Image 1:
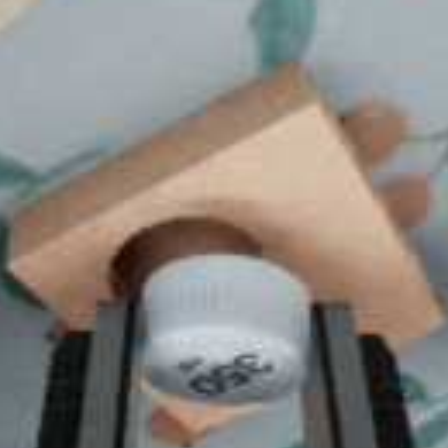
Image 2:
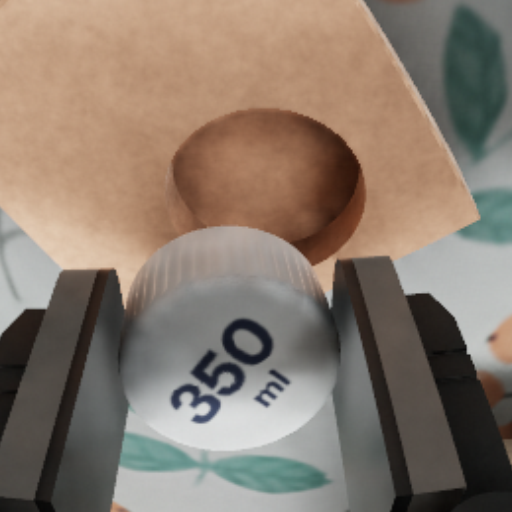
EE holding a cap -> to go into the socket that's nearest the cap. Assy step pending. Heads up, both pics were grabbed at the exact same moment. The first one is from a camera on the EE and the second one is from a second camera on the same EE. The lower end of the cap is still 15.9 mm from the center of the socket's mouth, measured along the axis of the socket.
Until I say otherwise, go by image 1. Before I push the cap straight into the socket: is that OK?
Not yet. Swing the cap's tail end 10 degrees to the right and 11 degrees toward the viewer, pivoting on its leading end. Shift the cap 6.6 mm to the left and 9.2 mm away from the viewer. Then guide it straight in.
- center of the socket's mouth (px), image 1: (188, 277)
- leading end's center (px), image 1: (226, 300)
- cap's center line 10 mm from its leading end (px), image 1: (223, 350)
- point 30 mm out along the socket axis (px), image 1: (200, 398)
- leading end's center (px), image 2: (225, 315)
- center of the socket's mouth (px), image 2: (264, 199)
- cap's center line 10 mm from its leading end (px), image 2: (229, 355)
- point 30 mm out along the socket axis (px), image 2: (258, 341)
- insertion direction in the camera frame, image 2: [0.16, -0.57, 0.81]
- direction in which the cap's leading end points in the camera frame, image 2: [0.04, -0.38, 0.93]
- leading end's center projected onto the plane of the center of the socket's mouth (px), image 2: (232, 247)
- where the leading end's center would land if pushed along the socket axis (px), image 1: (217, 240)
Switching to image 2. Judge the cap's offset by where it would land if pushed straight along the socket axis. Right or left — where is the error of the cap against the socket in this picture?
Left
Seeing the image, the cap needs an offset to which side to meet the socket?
The right
